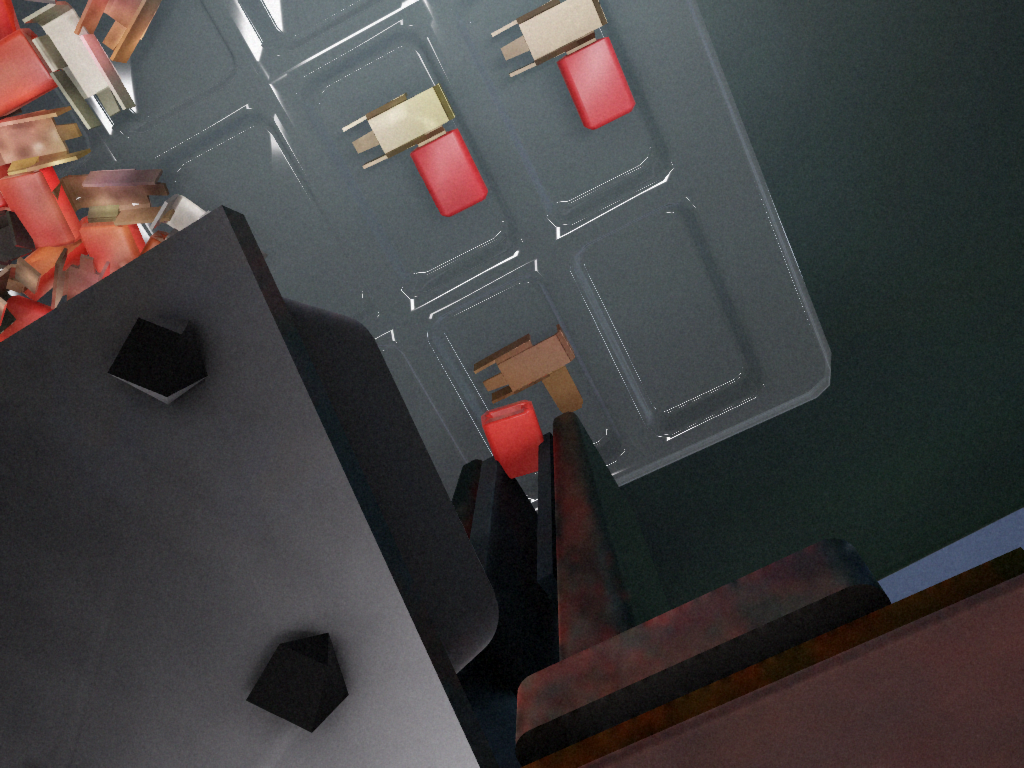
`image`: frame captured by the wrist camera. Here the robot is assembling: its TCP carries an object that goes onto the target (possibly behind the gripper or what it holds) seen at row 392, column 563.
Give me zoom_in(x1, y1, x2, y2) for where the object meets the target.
zoom_in(400, 320, 600, 520)
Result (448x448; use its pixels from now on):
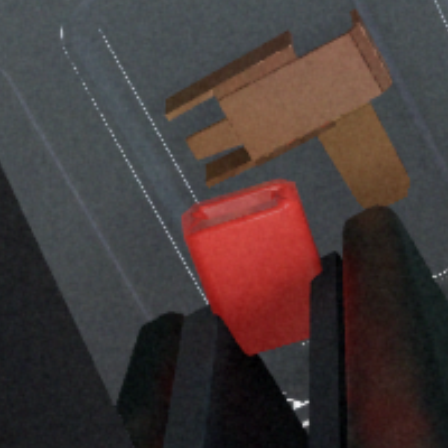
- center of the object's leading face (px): (258, 252)
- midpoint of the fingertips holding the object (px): (336, 396)
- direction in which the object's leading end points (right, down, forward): [-0.09, -0.51, 0.85]
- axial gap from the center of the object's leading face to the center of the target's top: 10.2 mm
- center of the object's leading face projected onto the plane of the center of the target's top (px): (253, 196)
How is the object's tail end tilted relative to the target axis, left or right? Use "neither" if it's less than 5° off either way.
neither
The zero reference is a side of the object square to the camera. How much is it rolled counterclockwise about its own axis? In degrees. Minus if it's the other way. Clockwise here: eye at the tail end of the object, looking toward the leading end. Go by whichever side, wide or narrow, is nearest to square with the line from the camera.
8.6
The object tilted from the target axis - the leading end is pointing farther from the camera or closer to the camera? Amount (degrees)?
10.5° closer
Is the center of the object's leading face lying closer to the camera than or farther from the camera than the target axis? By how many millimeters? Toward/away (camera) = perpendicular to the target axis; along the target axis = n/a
1.3 mm farther
